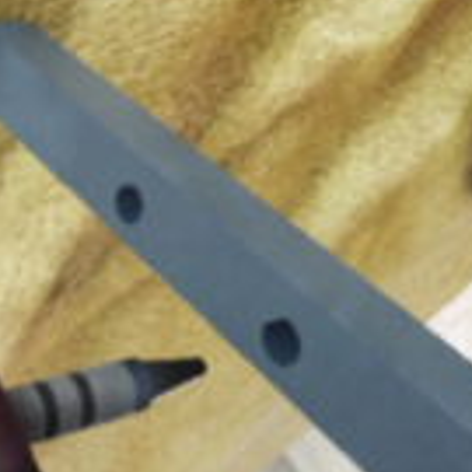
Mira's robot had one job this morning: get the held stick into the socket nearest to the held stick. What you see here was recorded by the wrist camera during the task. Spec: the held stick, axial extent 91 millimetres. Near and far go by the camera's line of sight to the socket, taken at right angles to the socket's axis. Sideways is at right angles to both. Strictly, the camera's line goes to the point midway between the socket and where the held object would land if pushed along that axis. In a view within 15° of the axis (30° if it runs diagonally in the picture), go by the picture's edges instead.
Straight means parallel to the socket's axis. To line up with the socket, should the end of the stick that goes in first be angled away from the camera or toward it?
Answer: away
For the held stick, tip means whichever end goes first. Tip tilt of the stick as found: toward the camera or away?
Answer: As found, the tip is tilted 7.9° toward the camera.
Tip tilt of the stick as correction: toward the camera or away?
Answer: As correction, the tip should be tilted 7.9° away from the camera.
